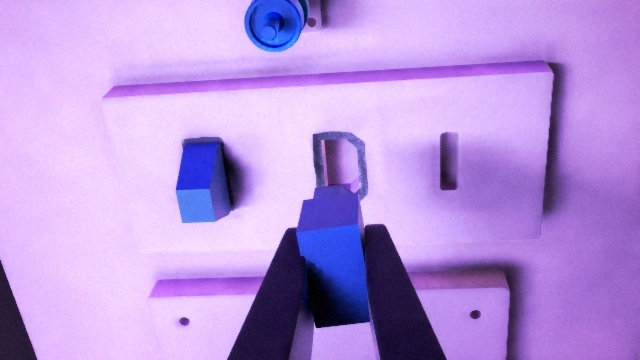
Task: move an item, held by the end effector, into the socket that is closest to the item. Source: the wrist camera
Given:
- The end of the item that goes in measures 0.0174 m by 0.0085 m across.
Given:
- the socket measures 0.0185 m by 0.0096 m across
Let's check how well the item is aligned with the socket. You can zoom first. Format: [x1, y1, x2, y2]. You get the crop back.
[200, 20, 500, 320]
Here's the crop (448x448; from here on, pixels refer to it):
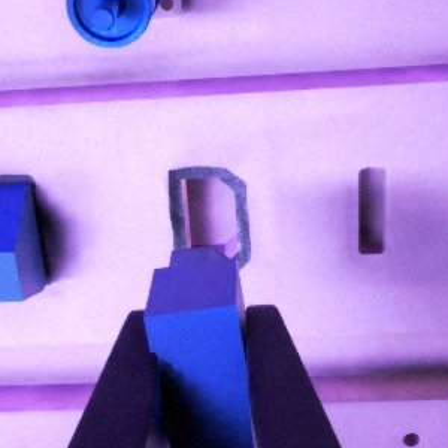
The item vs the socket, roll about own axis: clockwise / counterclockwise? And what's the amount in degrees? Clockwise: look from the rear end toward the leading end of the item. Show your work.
Across its leading end, its midline runs from (181, 304) to (238, 296)
Matched to the socket, that would run from (181, 301) to (238, 299)
So it's rolled about 5° counterclockwise
Answer: counterclockwise, 5°
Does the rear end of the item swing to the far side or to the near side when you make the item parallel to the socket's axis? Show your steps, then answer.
If it were straight, the item would be seen about 31° from end-on
It's seen about 25° from end-on
Its rear end leans 31 - 25 = 6° to the near side, so its leading end points to the far side
Answer: far side
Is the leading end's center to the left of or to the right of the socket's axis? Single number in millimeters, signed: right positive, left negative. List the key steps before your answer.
Leading end at (209, 300), socket at (210, 224)
Gap along the axis ≈ 34.3 mm
Pushed straight in, it lands at (216, 200)
Its miss has a component of 4.6 px right
Scale that way ≈ 5.55 px/mm
Offset = 4.6 / 5.55 = 0.8 mm
Answer: 0.8
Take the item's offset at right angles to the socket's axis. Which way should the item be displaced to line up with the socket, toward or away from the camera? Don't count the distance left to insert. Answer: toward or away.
away
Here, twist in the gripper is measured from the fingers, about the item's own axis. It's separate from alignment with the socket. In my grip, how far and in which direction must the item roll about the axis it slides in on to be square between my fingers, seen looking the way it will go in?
5° clockwise
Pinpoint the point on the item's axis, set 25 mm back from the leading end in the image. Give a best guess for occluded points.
(203, 383)
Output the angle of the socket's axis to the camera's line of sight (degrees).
27°
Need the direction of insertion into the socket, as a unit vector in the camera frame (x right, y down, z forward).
[0.07, -0.47, 0.88]
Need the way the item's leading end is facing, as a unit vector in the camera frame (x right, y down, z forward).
[0.06, -0.36, 0.93]
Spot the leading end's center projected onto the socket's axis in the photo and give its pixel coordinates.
(202, 327)
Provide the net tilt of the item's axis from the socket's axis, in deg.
7°
